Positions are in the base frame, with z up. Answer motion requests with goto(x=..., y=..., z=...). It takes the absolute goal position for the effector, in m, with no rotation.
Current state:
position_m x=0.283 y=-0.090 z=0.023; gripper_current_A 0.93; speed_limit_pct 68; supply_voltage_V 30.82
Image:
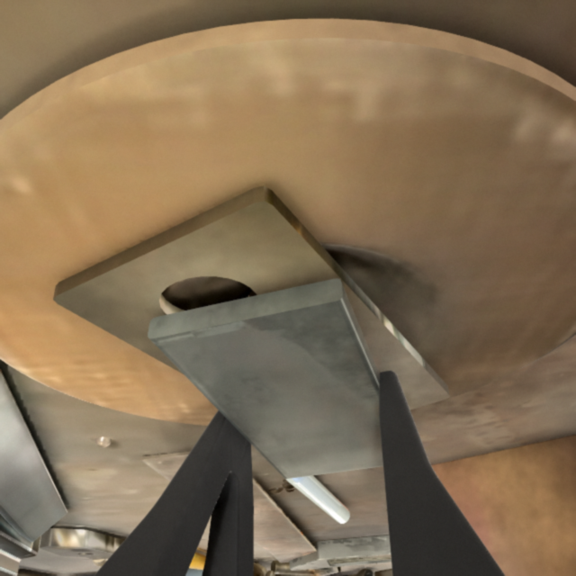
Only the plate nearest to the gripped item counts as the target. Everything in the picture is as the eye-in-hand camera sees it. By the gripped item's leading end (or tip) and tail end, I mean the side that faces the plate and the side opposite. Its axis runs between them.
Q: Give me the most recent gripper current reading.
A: 0.93 A

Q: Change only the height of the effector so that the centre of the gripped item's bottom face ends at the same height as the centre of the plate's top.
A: goto(x=0.283, y=-0.090, z=0.017)
